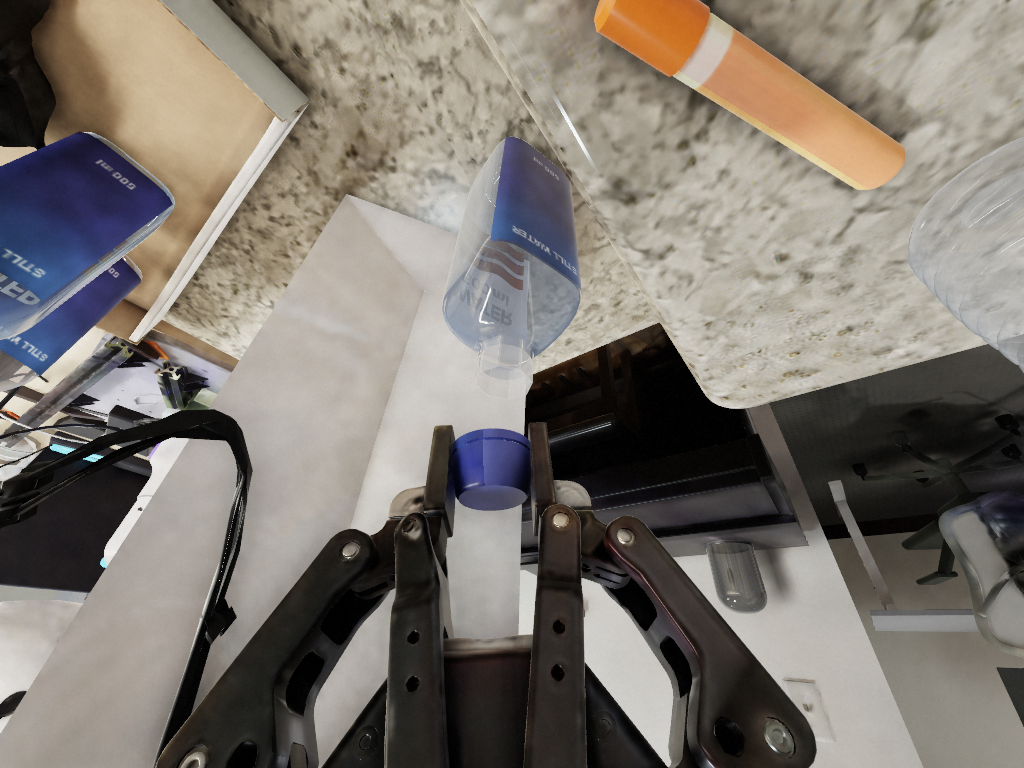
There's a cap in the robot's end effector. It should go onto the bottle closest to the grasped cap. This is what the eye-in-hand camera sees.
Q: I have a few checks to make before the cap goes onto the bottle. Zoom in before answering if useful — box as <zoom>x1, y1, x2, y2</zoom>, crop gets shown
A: <zoom>380, 320, 590, 530</zoom>
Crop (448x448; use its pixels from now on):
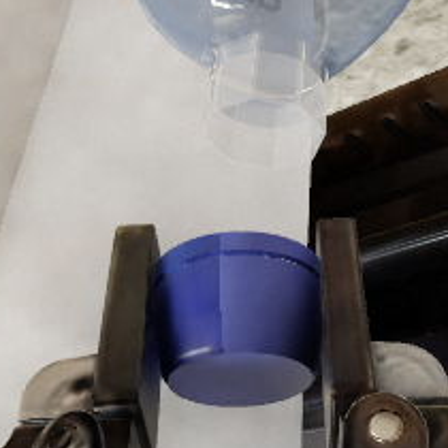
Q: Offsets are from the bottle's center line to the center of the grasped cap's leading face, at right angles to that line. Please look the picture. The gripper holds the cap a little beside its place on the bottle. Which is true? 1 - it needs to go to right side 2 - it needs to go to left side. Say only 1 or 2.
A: 1
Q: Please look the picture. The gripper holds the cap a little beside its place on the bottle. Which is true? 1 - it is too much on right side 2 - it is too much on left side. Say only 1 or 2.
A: 2
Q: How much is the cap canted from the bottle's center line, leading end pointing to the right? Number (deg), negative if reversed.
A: -6
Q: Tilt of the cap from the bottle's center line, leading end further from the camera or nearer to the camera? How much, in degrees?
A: 1° further
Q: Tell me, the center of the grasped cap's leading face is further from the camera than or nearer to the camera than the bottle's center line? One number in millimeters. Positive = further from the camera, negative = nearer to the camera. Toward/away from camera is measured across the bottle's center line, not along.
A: 4.3
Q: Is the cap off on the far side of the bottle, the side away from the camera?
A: Yes
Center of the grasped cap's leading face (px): [238, 270]
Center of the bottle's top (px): [262, 135]
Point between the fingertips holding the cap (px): [239, 255]
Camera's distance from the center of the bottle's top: 16.5 cm
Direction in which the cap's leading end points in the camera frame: [-0.05, -0.79, 0.61]
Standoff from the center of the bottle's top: 28.9 mm
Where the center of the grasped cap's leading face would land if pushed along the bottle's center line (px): [252, 146]
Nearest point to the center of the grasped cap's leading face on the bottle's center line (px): [250, 260]
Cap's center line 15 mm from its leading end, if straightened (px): [230, 346]
